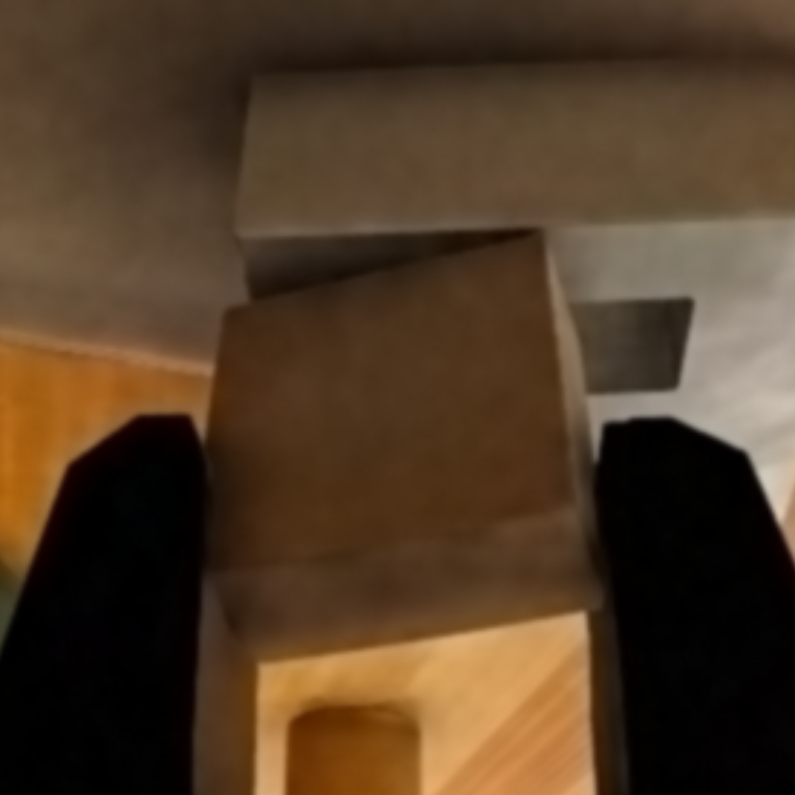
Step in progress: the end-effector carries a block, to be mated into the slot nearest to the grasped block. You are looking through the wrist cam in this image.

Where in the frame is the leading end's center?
(402, 323)
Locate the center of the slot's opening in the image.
(528, 353)
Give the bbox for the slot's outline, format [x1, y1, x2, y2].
[362, 297, 695, 402]
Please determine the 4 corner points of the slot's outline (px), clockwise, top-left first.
(362, 310), (695, 297), (677, 390), (374, 402)
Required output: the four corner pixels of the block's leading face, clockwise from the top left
(220, 305), (543, 228), (580, 340), (279, 405)
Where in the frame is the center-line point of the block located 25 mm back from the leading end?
(401, 553)
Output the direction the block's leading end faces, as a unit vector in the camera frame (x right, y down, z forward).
[0.00, -0.64, 0.77]
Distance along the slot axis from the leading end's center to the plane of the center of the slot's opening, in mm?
1.8 mm
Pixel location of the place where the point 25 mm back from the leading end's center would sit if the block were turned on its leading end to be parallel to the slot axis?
(402, 574)
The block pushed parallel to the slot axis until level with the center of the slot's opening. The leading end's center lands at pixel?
(402, 307)
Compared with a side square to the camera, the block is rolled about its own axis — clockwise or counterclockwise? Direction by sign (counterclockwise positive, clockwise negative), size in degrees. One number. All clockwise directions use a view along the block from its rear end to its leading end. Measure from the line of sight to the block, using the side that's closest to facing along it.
+18
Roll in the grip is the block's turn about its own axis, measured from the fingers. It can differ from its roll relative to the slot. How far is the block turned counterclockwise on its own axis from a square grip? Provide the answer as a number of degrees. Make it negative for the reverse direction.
+15
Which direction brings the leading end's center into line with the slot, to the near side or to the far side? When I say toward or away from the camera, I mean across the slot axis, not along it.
far side
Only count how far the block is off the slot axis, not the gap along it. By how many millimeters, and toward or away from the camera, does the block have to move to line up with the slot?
7.7 mm away from the camera.
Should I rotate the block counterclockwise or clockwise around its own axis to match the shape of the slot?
clockwise
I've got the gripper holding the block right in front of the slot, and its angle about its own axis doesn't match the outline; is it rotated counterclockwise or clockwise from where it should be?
It's rotated 15° counterclockwise from where it should be.
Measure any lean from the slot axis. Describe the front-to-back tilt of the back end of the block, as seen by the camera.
Leaning toward the camera
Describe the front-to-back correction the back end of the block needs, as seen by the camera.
Leaning away from the camera
